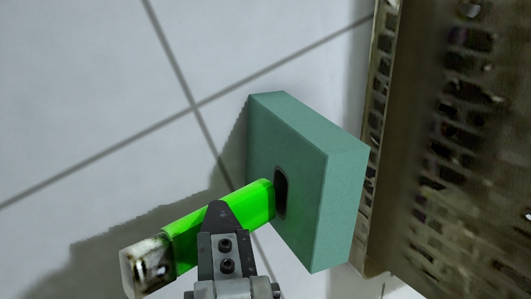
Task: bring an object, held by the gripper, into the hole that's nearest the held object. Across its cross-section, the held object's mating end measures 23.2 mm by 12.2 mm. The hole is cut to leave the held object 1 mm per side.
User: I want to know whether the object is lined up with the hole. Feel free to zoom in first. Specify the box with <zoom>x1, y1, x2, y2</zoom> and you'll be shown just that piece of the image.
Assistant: <zoom>120, 69, 350, 299</zoom>
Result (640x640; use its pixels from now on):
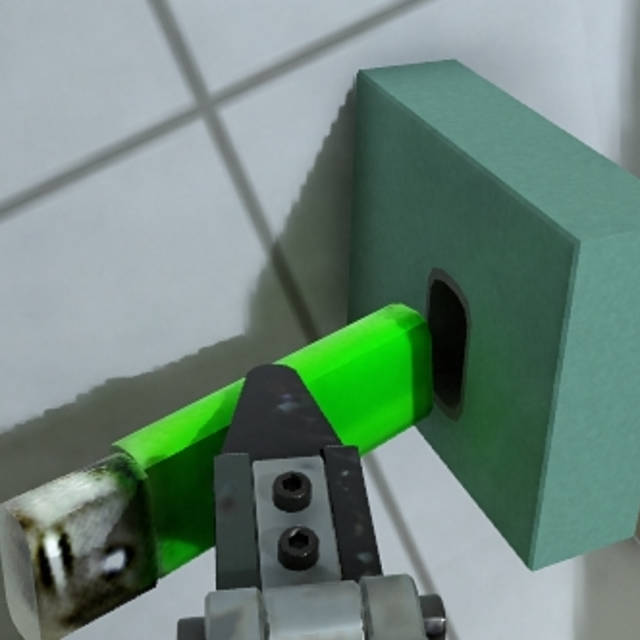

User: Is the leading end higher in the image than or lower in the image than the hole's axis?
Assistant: Lower

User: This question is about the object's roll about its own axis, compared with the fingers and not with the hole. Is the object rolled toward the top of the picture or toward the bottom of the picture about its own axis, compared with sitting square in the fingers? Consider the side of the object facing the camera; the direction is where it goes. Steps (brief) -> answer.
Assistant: Across its leading end, its midline runs from (408, 307) to (412, 411)
Square in the fingers, that would run from (414, 310) to (406, 407)
So it's rolled about 8° toward the top of the picture
Final answer: Up

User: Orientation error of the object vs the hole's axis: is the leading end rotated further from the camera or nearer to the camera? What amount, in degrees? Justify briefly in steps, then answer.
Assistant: If it were straight, the object would be seen about 66° from end-on
It's seen about 54° from end-on
Its rear end leans 66 - 54 = 12° nearer to the camera, so its leading end points further from the camera
Final answer: 12 degrees further

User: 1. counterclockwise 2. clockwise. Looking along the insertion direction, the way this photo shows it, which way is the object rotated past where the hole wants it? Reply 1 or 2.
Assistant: 1

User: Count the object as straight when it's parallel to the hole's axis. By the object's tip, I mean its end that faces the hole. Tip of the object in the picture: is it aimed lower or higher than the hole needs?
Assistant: higher

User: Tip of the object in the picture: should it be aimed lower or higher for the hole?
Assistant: lower

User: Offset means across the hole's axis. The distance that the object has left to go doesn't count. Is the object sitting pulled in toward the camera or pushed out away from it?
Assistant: Pushed out away from the camera, 5.0 mm.
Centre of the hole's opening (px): (445, 344)
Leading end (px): (410, 360)
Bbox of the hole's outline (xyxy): [424, 279, 467, 409]
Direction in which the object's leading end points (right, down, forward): [0.72, -0.30, 0.62]
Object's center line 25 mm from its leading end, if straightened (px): (288, 390)
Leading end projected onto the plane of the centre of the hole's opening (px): (435, 354)
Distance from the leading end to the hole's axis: 5.2 mm
